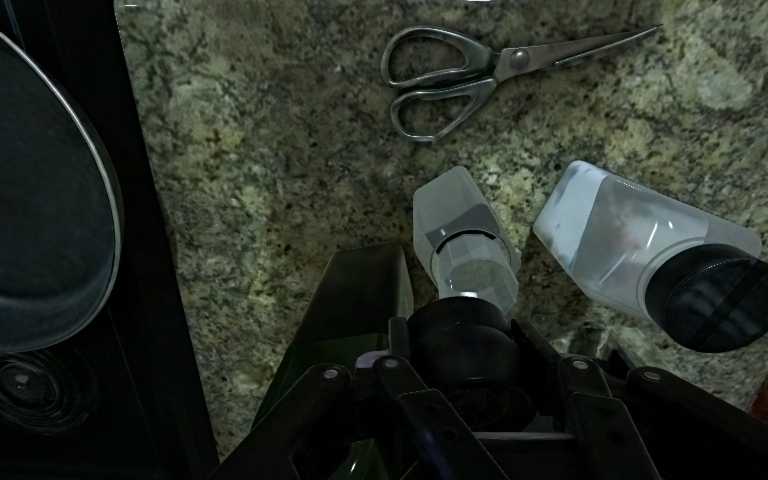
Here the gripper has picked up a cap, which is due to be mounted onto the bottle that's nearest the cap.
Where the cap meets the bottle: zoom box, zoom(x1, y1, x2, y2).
zoom(310, 180, 560, 430)
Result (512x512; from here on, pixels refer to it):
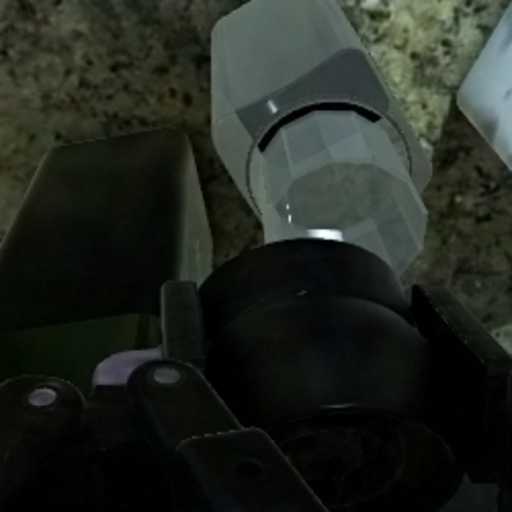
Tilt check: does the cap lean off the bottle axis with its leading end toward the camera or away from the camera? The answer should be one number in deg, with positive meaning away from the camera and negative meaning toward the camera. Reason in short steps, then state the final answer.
Leading end at [295, 314]
30 mm back along its center line: [321, 439]
If it were straight, that would be at [311, 412]
The difference has a component of 31.7 px away from the camera
At about 4.22 px/mm, that's 31.7 / 4.22 = 7.5 mm
Its back end leans asin(7.5 / 30) = 14° that way, so its leading end points toward the camera
Answer: -14
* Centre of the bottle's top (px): [345, 229]
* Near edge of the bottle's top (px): [329, 158]
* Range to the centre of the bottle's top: 20.8 cm
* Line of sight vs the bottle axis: 31 degrees
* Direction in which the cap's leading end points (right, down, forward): [-0.01, -0.59, 0.81]
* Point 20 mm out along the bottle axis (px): [359, 272]
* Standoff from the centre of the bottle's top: 33.2 mm
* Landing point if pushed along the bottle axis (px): [282, 236]
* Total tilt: 15 degrees
